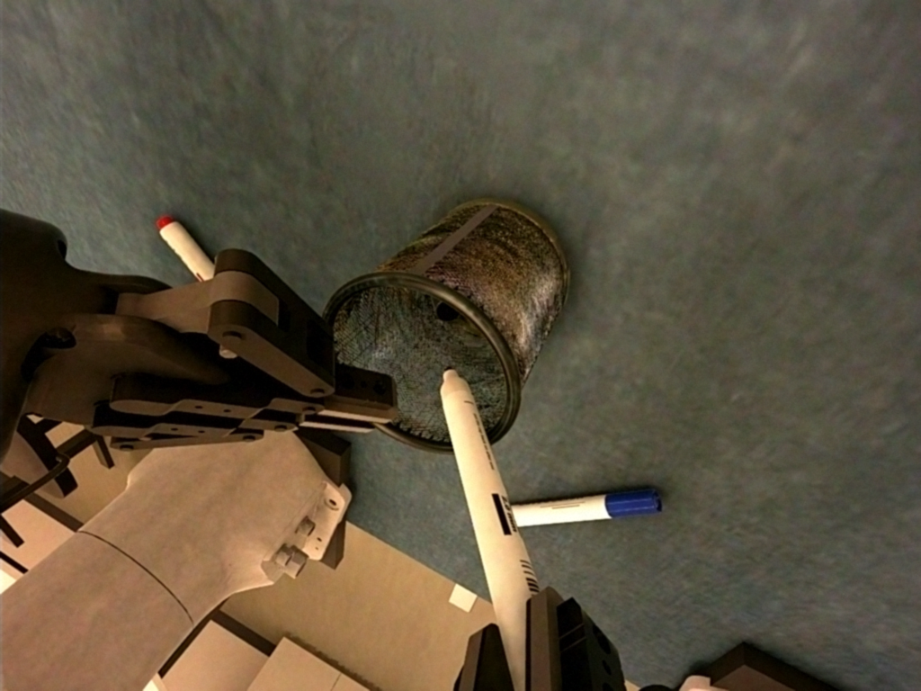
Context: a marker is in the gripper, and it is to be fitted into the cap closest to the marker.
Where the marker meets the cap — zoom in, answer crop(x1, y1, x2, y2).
crop(380, 290, 530, 440)
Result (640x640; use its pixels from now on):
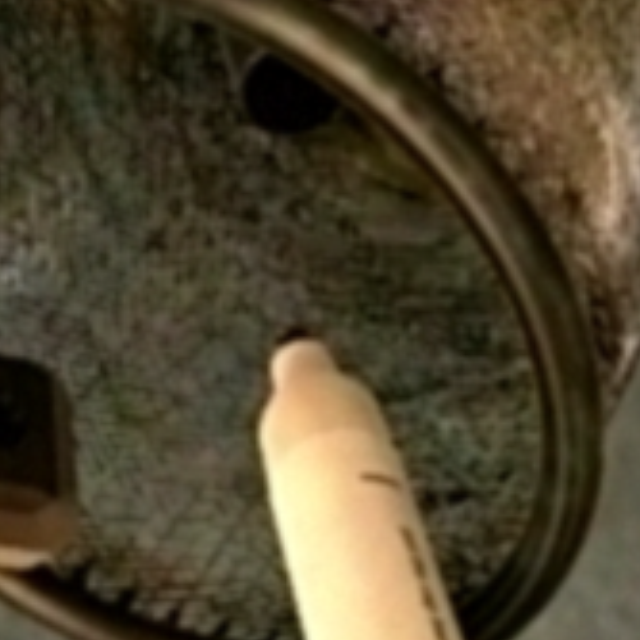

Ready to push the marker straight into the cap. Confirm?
Not yet. Shift the marker 8.2 mm to the right and 9.5 mm nearer to the camera. Then guide it straight in.
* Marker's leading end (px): (292, 332)
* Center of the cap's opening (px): (294, 89)
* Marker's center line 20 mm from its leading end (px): (325, 443)
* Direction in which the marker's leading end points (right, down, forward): [-0.19, -0.54, 0.82]
